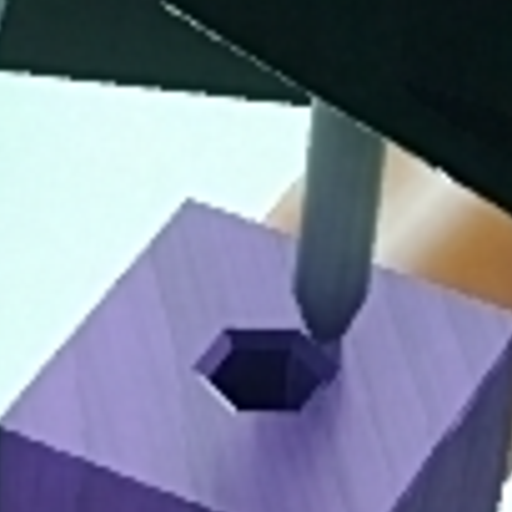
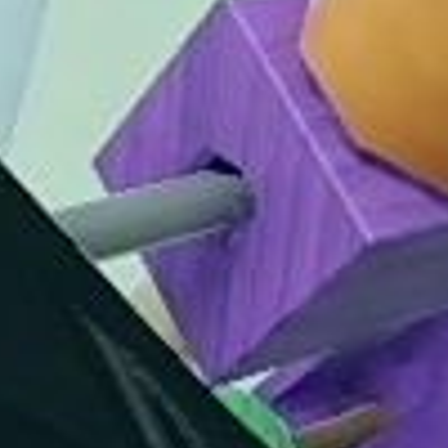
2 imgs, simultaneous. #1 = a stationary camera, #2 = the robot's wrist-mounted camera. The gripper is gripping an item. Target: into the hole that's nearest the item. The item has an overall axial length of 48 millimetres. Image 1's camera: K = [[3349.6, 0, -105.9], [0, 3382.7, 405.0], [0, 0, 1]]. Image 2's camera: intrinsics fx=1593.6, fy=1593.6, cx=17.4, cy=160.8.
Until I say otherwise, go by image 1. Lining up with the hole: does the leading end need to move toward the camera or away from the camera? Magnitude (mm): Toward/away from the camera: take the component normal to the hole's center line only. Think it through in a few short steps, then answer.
Image 1: leading end at (325, 333), hole at (265, 369)
Image 2: leading end at (245, 191), hole at (214, 198)
Let g be the gap along the axis, d the offset away from image 1's camera, and s the offset to the right in image 1
s ≈ 3.1 mm
In image 1 it looks 2.3 mm out along the axis: 0.76 g + 0.65 d - 0.01 s = 2.3
In image 2 it looks -2.4 mm out along the axis: 0.78 g - 0.45 d - 0.44 s = -2.4
Solving: g = 0.4 mm, d = 3.1 mm
Answer: 3.1 mm toward

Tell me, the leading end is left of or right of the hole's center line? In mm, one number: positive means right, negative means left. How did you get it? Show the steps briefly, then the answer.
Leading end at (325, 333), hole at (265, 369)
Gap along the axis ≈ 0.5 mm
Pushed straight in, it lands at (324, 340)
Its miss has a component of 55.7 px right
Scale that way ≈ 17.95 px/mm
Offset = 55.7 / 17.95 = 3.1 mm
Answer: 3.1
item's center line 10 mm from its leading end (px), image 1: (342, 191)
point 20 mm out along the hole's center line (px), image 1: (294, 73)
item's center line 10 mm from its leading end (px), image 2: (139, 219)
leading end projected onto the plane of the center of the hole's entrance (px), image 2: (250, 190)

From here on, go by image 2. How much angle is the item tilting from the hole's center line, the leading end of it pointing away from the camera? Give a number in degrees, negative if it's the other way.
0
